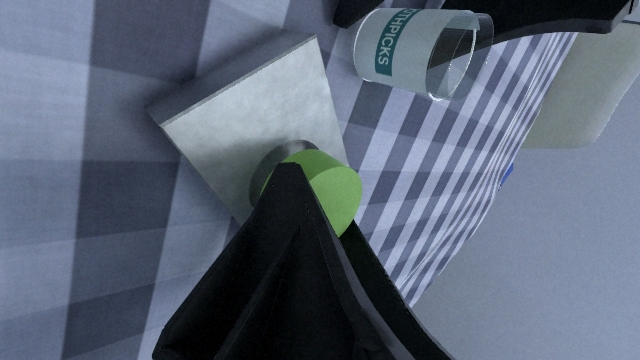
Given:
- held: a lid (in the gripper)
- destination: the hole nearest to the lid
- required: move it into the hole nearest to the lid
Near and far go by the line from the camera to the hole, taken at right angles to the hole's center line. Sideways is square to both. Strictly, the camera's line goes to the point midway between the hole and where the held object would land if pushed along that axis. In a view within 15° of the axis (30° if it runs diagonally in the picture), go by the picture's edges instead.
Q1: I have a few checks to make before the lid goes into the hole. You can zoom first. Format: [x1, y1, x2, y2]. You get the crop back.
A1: [150, 90, 330, 270]
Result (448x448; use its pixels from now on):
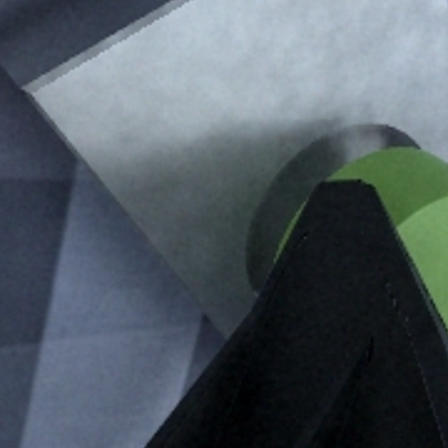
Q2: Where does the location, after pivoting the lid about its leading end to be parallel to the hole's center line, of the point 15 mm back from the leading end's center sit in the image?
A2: [418, 288]
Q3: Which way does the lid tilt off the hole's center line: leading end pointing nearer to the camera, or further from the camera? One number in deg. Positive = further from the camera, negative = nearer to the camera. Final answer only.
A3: +0.1
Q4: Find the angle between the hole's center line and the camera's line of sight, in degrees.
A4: 45.1
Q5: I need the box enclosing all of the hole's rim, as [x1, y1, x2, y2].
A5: [245, 124, 433, 324]
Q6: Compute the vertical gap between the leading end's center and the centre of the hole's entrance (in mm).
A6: 18.4
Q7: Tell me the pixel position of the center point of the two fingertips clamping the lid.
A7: [446, 246]
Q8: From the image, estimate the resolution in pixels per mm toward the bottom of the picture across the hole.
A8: 4.2
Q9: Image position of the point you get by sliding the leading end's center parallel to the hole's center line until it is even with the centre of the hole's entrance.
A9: [328, 218]
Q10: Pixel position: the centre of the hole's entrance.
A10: [348, 229]
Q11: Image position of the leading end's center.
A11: [375, 254]
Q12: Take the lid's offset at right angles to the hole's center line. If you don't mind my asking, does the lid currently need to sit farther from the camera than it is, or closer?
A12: farther
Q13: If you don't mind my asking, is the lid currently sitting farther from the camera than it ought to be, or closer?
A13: closer
